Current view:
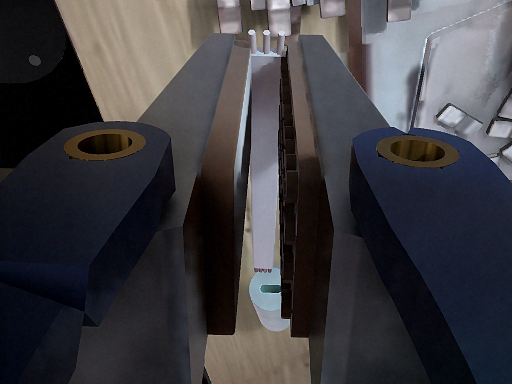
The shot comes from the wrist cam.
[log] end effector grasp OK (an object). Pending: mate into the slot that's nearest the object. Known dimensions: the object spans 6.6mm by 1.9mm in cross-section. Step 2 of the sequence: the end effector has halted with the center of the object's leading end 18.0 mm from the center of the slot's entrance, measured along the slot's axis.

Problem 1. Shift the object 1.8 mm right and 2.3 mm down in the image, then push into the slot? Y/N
No. Tilt the object's tail end 3.8° left and 6.2° down in the image, pivoting on its leading end. Then make that move, and push it straight in.
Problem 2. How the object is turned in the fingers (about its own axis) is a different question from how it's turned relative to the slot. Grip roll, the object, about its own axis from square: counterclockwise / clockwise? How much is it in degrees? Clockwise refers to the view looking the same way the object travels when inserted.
1.0° clockwise
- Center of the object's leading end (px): (262, 270)
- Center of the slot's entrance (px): (270, 288)
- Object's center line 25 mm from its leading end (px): (263, 241)
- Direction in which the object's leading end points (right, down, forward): [0.01, 0.47, 0.88]
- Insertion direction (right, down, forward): [0.07, 0.37, 0.93]
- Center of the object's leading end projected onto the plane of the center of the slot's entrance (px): (266, 282)
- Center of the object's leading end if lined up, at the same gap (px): (268, 277)
